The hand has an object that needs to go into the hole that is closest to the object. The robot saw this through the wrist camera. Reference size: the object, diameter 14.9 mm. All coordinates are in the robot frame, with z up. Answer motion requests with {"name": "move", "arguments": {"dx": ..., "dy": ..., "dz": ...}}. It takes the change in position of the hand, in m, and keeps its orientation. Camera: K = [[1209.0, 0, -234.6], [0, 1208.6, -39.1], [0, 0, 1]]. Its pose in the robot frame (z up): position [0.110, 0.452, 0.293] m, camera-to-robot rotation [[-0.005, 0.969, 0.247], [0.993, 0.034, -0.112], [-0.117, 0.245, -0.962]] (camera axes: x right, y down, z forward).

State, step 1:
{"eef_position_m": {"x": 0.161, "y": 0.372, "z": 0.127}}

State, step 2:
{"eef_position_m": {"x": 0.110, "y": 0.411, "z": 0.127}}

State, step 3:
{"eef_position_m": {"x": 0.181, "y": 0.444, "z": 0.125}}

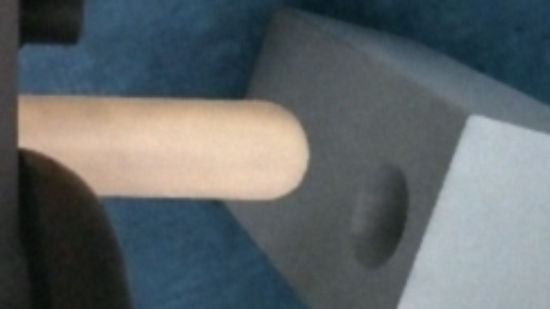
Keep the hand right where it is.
{"name": "move", "arguments": {"dx": 0.000, "dy": 0.000, "dz": 0.000}}
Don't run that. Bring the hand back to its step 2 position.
{"name": "move", "arguments": {"dx": -0.071, "dy": -0.033, "dz": 0.002}}
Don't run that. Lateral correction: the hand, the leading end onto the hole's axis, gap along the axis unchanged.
{"name": "move", "arguments": {"dx": 0.009, "dy": -0.002, "dz": -0.007}}
